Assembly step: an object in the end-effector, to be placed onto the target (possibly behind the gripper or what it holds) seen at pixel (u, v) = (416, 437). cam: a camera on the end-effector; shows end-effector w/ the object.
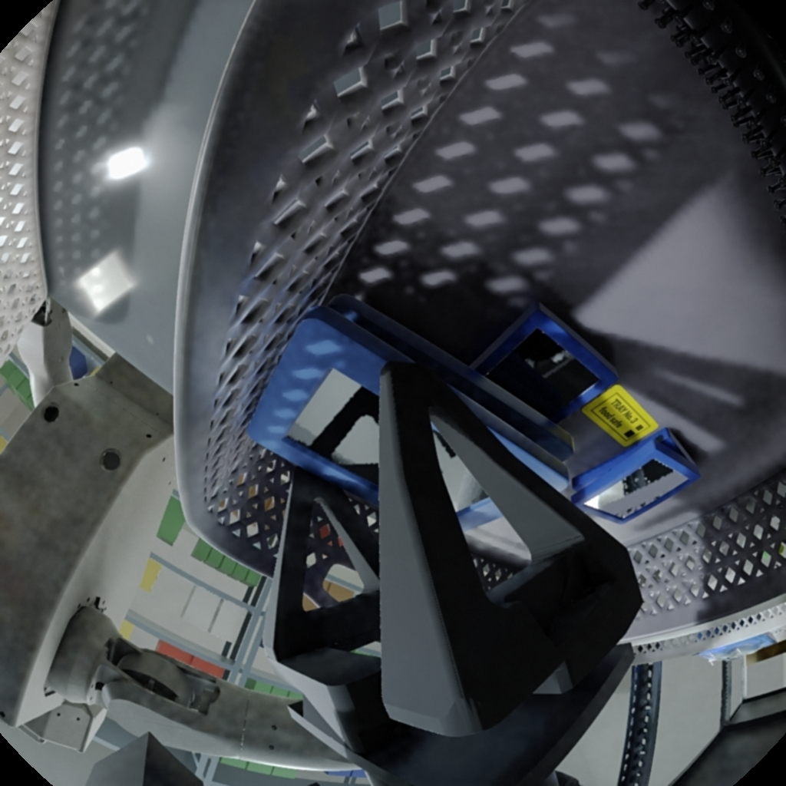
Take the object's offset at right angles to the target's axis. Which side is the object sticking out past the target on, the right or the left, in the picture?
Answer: left
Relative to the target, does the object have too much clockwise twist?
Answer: Yes.
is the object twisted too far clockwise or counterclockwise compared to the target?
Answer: clockwise
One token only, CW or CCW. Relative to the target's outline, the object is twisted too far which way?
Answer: CW
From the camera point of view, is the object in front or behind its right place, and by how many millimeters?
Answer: In front, 4 mm
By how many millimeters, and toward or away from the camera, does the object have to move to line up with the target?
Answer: 4 mm away from the camera.
